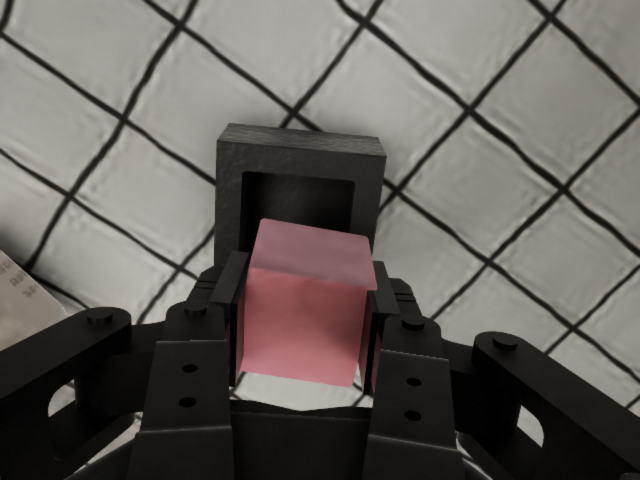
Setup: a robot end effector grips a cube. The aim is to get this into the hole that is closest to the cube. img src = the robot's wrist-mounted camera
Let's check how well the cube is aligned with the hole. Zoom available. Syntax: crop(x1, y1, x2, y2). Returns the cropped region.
crop(150, 90, 450, 390)
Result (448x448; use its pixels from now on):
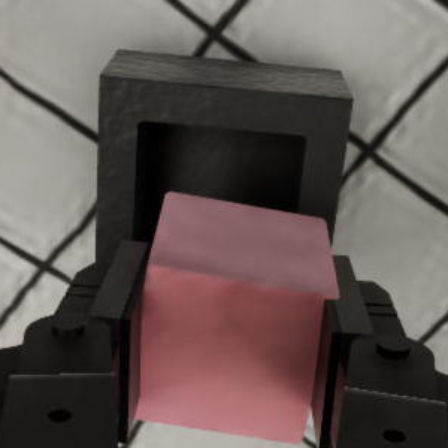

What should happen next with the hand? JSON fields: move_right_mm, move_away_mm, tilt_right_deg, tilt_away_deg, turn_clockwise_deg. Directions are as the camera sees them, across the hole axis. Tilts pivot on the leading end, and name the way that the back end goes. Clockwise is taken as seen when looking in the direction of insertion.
{"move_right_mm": -4.5, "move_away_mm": -9.5, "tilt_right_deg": 0, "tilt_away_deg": -2, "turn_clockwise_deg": -5}

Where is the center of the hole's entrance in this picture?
x=216, y=204

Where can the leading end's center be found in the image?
x=232, y=272

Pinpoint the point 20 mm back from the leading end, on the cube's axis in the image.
x=230, y=322

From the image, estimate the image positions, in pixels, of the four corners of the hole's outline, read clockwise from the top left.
x=137, y=120, x=307, y=135, x=288, y=282, x=131, y=269

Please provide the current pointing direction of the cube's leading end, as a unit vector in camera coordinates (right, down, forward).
[0.00, -0.42, 0.91]

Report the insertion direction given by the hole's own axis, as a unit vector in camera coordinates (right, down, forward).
[-0.01, -0.39, 0.92]

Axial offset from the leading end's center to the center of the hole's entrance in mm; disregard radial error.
13.3 mm

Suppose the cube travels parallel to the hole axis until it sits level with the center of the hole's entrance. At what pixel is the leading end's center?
x=234, y=245

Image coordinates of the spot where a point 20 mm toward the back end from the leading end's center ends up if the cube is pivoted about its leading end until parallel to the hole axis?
x=231, y=320

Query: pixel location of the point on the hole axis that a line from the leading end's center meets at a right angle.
x=213, y=229
